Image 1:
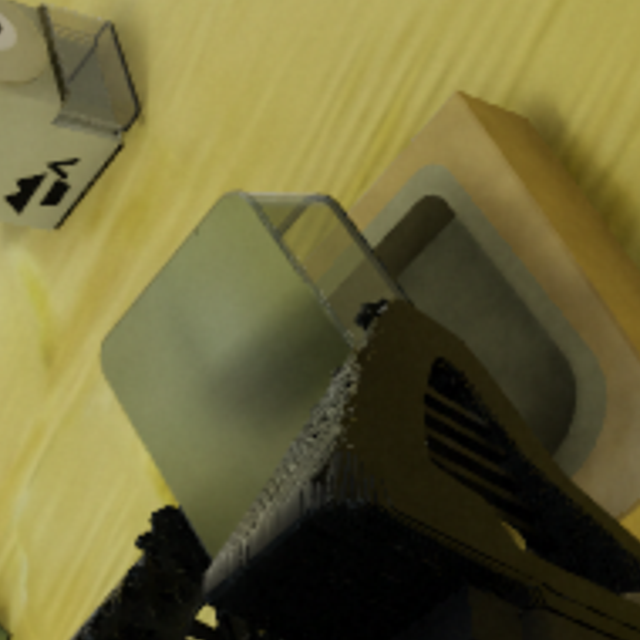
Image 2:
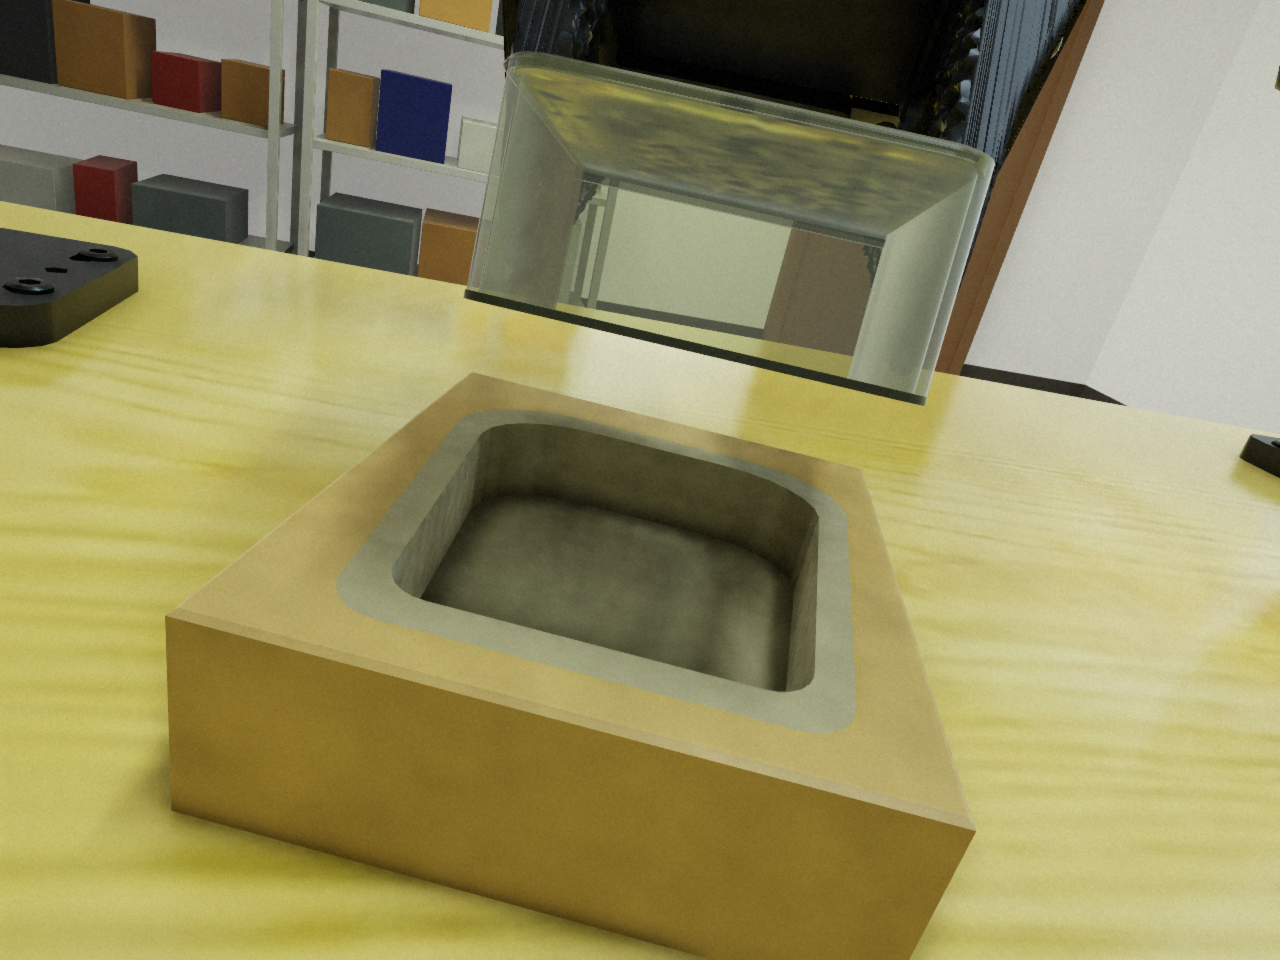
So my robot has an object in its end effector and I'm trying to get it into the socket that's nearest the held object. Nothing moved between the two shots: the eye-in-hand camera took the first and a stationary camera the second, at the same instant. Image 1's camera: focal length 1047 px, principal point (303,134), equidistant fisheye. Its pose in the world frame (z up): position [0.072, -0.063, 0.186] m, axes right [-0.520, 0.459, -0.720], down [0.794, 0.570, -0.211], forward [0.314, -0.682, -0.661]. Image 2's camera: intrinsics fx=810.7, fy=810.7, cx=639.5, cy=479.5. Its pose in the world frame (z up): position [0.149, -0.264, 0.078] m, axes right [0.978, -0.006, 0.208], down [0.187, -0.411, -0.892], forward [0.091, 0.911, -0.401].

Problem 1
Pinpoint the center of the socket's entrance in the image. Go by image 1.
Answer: (423,376)

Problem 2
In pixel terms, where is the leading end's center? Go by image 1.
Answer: (330,393)

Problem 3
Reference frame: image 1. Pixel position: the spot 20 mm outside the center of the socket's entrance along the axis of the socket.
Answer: (353,372)

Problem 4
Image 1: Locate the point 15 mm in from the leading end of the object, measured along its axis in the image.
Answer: (278,405)

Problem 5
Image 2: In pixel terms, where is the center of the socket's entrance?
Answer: (633,523)

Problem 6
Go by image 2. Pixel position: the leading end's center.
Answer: (696,350)

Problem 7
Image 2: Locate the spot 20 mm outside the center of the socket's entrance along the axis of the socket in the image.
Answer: (664,390)

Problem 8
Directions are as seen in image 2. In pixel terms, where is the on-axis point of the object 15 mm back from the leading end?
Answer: (723,234)

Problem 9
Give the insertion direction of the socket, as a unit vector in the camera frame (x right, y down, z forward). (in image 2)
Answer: [-0.21, 0.89, 0.40]

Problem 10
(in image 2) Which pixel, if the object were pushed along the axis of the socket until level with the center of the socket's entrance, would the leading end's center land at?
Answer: (654,518)

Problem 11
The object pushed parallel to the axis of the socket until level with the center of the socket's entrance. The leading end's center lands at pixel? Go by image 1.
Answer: (421,397)

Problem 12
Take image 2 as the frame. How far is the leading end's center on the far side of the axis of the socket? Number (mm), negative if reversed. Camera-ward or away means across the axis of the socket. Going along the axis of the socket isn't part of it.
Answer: 3.1

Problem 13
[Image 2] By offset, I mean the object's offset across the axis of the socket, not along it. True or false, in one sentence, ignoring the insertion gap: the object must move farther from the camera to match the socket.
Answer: False, it must not move farther from the camera.

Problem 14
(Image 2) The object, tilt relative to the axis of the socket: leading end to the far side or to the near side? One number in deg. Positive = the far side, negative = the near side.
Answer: -13

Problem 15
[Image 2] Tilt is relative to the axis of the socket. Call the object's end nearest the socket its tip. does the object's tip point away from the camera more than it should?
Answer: no

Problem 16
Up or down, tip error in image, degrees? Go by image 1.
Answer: Up 10°

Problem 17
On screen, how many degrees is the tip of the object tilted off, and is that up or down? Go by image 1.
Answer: 10°, up
